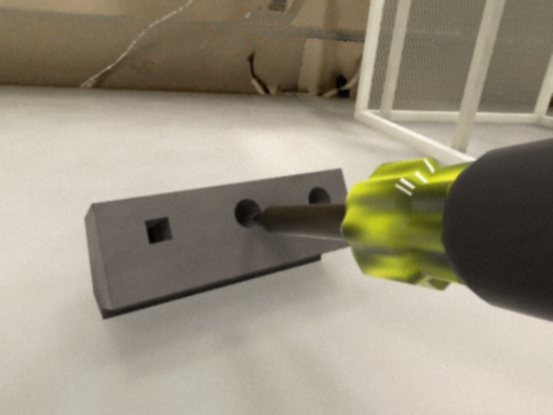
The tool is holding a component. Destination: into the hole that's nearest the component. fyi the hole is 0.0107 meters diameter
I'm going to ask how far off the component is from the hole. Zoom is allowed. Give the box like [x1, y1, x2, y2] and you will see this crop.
[220, 160, 330, 270]
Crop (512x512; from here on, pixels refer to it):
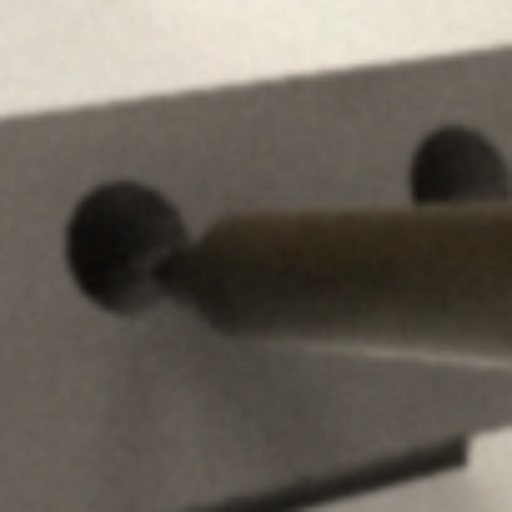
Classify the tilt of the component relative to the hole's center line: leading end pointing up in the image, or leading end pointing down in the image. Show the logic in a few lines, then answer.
Leading end at (151, 272)
30 mm back along its center line: (366, 279)
If it were straight, that would be at (356, 195)
The difference has a component of 82.2 px down in the image
At about 15.97 px/mm, that's 82.2 / 15.97 = 5.1 mm
Its tail end leans asin(5.1 / 30) = 10° that way, so its leading end points up in the image
Answer: Up
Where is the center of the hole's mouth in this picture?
(129, 248)
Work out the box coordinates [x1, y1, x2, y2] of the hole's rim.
[66, 180, 190, 317]
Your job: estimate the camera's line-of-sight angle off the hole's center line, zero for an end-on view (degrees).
27
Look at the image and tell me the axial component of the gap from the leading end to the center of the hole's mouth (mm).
1.3
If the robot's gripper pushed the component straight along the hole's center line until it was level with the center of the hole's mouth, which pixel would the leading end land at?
(143, 275)
